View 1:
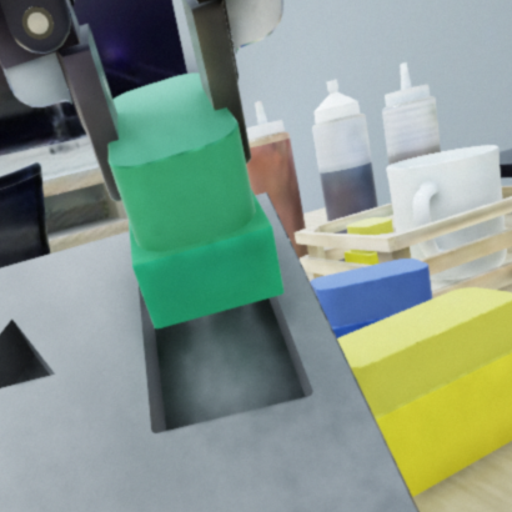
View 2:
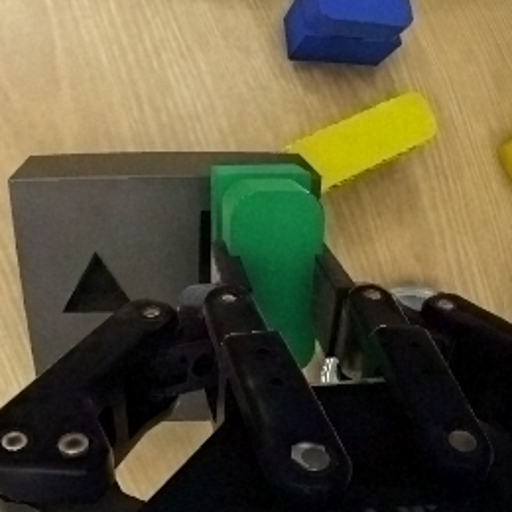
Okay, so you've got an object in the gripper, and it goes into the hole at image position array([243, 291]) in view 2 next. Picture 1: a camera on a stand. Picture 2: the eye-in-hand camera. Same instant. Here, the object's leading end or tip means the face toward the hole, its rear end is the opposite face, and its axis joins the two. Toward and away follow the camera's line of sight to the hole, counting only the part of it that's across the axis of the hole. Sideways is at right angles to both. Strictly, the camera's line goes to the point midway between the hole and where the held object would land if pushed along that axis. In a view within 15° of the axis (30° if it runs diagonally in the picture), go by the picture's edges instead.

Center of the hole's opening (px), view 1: (207, 309)
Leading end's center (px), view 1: (199, 246)
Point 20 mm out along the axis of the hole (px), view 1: (189, 249)
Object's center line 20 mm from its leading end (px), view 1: (181, 182)
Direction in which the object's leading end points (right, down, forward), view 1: [0.27, 0.79, 0.54]
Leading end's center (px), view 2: (254, 250)
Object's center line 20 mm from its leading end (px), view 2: (264, 268)
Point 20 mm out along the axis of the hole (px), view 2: (250, 317)
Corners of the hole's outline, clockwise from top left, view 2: (200, 209), (295, 210), (278, 360), (196, 362)
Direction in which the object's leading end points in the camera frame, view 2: [-0.01, -0.38, 0.93]
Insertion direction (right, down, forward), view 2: [-0.01, -0.47, 0.88]
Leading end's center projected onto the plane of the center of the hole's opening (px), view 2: (251, 244)
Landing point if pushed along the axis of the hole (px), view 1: (203, 261)
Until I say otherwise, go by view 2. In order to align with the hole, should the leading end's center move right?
No
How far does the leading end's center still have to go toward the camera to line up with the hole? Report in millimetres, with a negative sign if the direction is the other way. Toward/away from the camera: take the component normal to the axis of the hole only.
-18
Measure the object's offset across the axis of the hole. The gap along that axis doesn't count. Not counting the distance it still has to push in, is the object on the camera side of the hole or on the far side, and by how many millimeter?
On the camera side, 18 mm.
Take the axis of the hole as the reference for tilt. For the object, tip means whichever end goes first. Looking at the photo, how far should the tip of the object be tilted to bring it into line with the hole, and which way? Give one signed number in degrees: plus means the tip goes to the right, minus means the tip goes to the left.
2°
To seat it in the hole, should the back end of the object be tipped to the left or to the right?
left
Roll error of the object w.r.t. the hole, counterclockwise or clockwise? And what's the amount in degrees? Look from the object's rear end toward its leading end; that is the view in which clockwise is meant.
2° counterclockwise
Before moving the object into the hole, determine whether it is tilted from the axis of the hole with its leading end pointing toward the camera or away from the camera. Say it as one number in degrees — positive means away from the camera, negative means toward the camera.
5
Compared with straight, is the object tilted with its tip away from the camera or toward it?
It's tilted with its tip away from the camera.
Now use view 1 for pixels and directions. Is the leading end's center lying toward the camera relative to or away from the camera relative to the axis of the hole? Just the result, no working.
Away
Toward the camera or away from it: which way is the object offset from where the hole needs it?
Away
